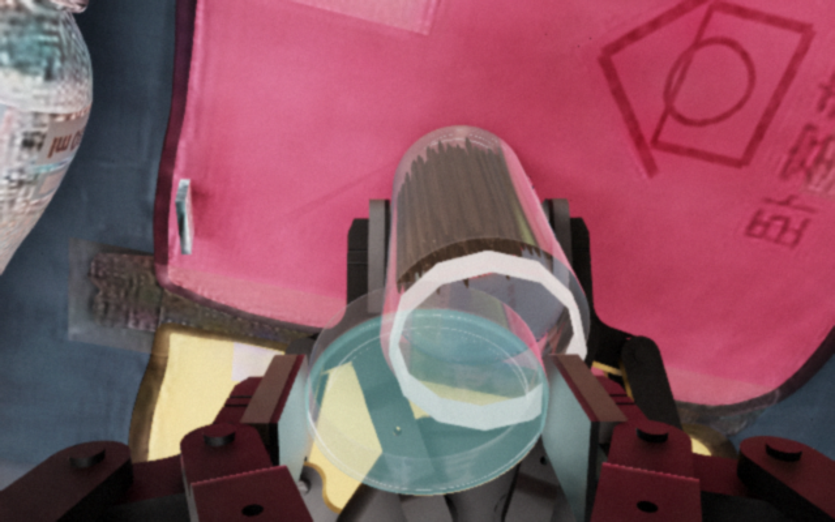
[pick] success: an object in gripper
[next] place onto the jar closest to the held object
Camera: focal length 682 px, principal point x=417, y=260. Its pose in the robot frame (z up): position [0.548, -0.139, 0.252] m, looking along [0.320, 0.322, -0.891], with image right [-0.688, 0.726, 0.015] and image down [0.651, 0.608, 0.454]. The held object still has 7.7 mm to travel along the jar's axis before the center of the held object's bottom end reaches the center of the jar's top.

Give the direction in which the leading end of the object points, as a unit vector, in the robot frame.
[-0.05, -0.05, -1.00]
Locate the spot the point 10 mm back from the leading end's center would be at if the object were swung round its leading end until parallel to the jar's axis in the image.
x=426, y=404
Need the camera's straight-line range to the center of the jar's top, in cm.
16.9 cm
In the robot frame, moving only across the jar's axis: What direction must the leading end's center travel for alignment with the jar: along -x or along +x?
-x
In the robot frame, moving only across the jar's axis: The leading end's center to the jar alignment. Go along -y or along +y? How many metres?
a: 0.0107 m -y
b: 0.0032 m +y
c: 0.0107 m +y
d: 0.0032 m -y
c
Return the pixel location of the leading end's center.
x=425, y=377
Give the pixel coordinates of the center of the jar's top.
x=488, y=354
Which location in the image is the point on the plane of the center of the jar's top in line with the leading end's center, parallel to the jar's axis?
x=424, y=358
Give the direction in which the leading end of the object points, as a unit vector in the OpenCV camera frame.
[-0.02, -0.52, 0.86]
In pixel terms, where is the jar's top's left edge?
x=391, y=364
